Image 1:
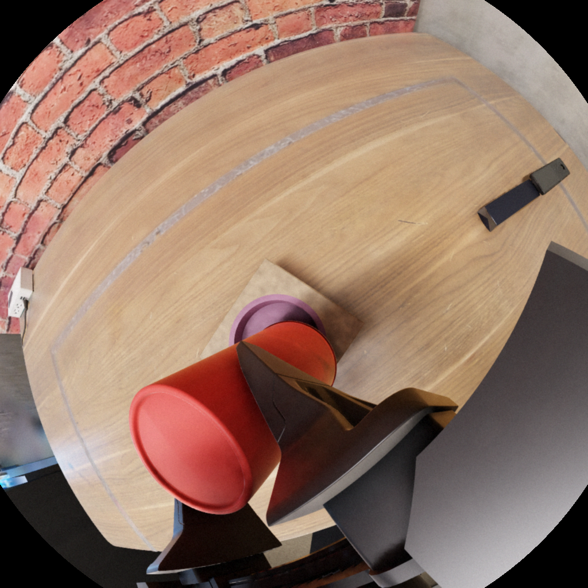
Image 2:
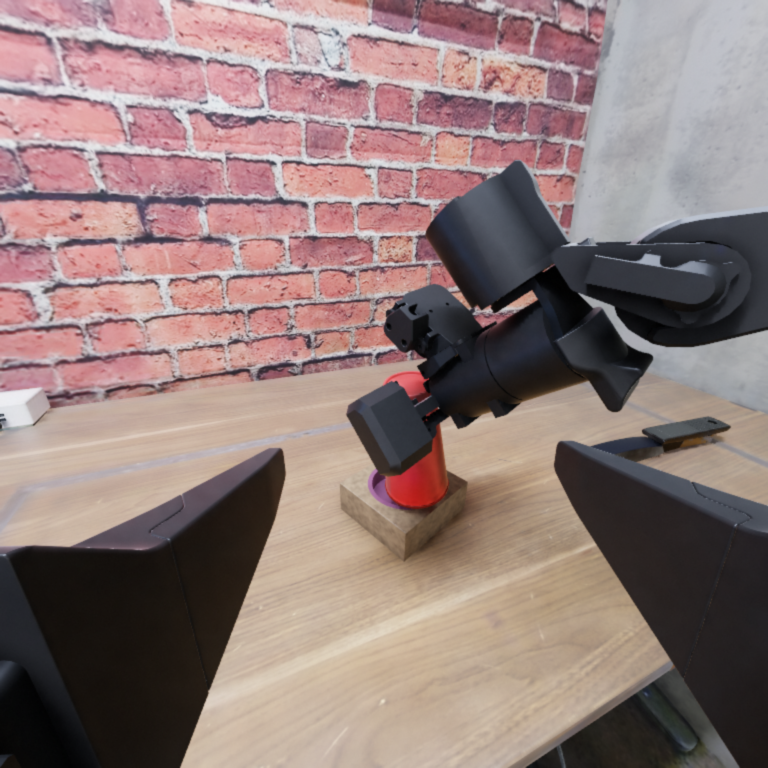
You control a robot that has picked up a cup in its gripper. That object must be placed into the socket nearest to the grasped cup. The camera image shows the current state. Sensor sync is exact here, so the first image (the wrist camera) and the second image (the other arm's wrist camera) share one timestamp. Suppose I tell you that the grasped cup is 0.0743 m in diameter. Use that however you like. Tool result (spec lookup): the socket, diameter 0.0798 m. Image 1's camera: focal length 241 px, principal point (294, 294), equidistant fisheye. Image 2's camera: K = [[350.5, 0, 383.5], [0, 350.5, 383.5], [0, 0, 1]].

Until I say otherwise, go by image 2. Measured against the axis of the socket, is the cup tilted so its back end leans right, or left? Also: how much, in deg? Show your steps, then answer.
Leading end at (416, 483)
50 mm back along its center line: (414, 450)
If it were straight, that would be at (419, 448)
The difference has a component of 5.0 px left
At about 0.9 px/mm, that's 5.0 / 0.9 = 5.6 mm
Its back end leans asin(5.6 / 50) = 6° that way, so its leading end points right
So: left, 6 degrees
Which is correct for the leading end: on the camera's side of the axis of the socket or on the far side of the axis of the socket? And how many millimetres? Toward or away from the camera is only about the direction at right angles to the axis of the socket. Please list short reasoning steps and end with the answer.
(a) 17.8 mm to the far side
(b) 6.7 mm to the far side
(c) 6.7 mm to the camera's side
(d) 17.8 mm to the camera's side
Image 2: leading end at (416, 483), socket at (404, 482)
Image 1: leading end at (291, 365), socket at (275, 344)
Let g be the gap along the axis, d the offset away from image 2's camera, and s the offset to the right in image 2
s ≈ 15.1 mm
In image 2 it looks 0.0 mm out along the axis: 0.77 g + 0.64 d - 0.01 s = 0.0
In image 1 it looks 19.6 mm across the axis (down is positive): -0.99 d + 0.13 s = 19.6
Solving: g = 15.0 mm, d = -17.8 mm
So: d
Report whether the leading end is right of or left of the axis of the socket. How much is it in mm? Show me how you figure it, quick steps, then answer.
Leading end at (416, 483), socket at (404, 482)
Gap along the axis ≈ 15.0 mm
Pushed straight in, it lands at (416, 493)
Its miss has a component of 12.5 px right
Scale that way ≈ 0.82 px/mm
Offset = 12.5 / 0.82 = 15.2 mm
So: right, 15.2 mm
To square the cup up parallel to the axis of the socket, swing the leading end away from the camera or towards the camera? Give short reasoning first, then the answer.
Leading end at (416, 483)
50 mm back along its center line: (414, 450)
If it were straight, that would be at (419, 448)
The difference has a component of 2.7 px towards the camera
At about 0.52 px/mm, that's 2.7 / 0.52 = 5.2 mm
Its back end leans asin(5.2 / 50) = 6° that way, so its leading end points away from the camera
So: towards
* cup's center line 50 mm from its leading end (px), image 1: (270, 384)
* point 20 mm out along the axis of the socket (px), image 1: (270, 345)
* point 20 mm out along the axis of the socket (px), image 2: (404, 469)
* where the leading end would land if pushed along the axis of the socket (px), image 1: (293, 363)
